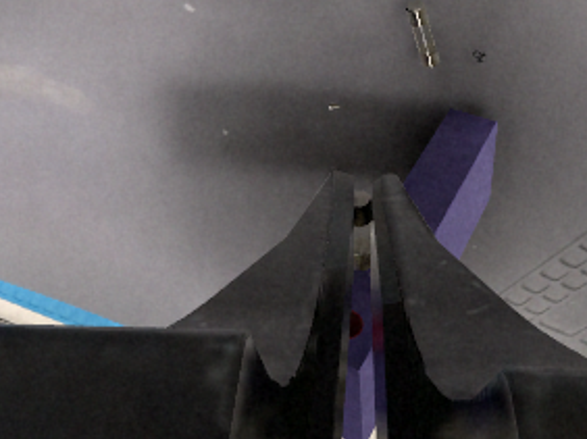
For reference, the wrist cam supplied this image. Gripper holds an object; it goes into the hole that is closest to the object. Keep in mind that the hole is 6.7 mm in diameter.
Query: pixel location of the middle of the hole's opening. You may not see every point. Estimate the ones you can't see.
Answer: (346, 324)

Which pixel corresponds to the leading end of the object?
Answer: (361, 262)

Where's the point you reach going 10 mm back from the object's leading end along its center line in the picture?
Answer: (359, 231)

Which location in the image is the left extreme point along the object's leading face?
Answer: (349, 263)

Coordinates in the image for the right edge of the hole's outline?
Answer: (361, 323)

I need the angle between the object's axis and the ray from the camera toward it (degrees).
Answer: 38

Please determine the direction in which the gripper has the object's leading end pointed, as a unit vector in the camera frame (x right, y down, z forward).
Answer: [0.07, 0.81, 0.58]

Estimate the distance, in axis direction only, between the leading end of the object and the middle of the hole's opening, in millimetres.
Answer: 14.0

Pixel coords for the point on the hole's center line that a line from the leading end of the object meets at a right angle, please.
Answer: (343, 283)

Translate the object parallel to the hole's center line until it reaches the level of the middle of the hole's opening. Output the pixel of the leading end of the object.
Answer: (362, 303)

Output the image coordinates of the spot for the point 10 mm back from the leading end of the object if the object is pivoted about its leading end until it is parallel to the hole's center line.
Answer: (359, 230)

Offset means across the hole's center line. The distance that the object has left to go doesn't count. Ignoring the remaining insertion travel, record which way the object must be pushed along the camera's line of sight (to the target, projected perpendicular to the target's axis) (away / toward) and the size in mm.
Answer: Toward, 5.1 mm

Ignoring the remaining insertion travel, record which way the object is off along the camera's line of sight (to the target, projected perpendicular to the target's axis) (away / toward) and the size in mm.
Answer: Away, 5.1 mm

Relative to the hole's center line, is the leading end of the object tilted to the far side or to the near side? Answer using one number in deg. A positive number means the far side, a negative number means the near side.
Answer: 0
